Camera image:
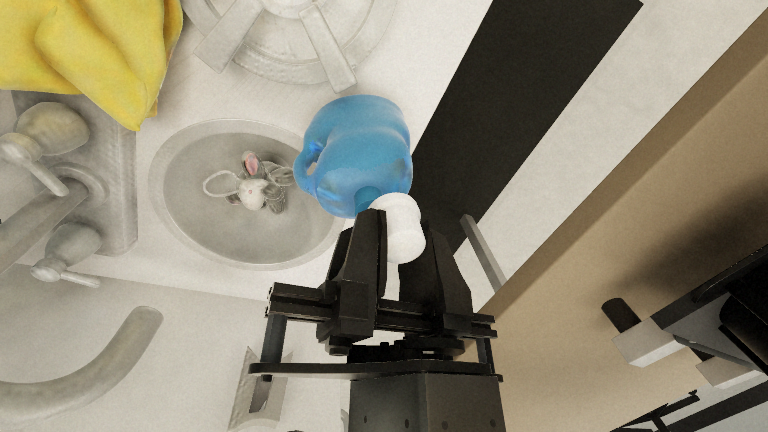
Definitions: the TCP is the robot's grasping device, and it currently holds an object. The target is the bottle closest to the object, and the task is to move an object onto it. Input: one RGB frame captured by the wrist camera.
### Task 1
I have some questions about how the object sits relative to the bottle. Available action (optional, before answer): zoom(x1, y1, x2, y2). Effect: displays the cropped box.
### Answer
zoom(320, 170, 460, 310)
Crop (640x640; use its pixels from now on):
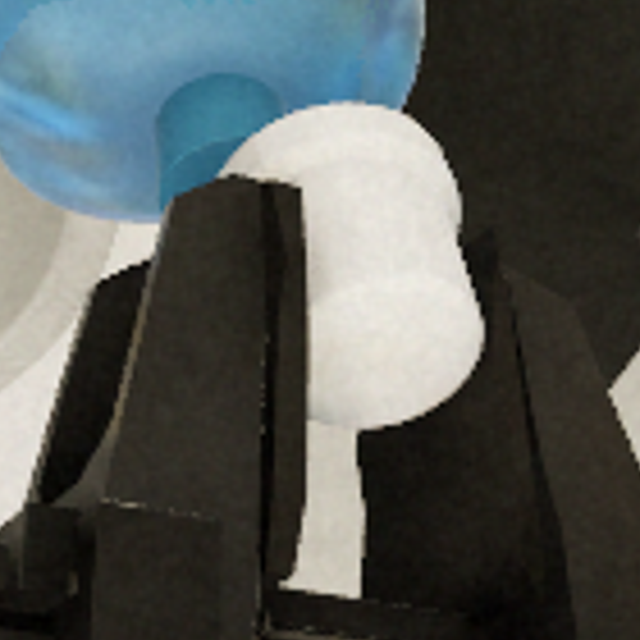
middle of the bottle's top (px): [232, 198]
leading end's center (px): [328, 200]
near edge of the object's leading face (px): [314, 103]
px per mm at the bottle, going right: 9.5
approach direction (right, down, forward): [-0.12, -0.61, 0.78]
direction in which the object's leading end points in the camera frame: [-0.19, -0.63, 0.75]
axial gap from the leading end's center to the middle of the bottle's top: 2.3 mm
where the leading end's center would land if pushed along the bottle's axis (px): [325, 186]
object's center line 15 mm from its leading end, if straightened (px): [350, 295]
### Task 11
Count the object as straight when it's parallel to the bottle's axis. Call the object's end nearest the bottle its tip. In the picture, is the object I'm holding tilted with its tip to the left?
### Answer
Yes
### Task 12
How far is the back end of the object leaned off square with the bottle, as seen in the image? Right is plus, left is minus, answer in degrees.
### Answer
3.7°
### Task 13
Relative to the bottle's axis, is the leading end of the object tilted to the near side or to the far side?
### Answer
near side
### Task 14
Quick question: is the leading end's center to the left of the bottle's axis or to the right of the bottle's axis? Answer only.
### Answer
right
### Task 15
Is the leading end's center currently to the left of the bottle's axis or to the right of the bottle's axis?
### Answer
right
